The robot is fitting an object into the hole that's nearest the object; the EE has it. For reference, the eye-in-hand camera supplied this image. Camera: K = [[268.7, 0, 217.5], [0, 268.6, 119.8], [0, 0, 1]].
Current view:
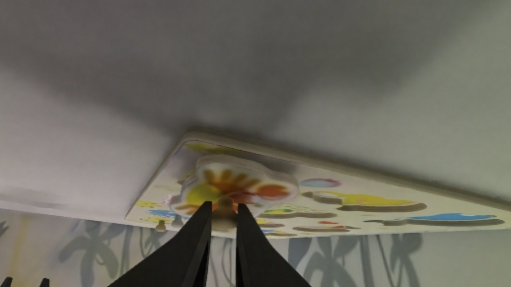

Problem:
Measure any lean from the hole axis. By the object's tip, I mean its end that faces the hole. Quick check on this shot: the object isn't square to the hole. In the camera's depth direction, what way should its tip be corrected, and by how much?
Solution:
Toward the camera, 13°

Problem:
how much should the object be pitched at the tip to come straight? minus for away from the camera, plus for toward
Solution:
+13°

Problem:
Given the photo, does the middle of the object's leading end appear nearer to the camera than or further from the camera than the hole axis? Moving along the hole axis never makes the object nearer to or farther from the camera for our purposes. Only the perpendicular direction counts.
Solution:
nearer
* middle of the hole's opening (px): [230, 181]
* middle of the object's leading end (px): [229, 193]
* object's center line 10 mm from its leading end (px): [227, 216]
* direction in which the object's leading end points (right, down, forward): [0.09, -0.76, 0.64]
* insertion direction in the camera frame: [0.09, -0.89, 0.45]
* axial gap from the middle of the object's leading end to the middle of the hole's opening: 9.1 mm
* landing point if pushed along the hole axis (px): [230, 173]
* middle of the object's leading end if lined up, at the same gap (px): [228, 199]
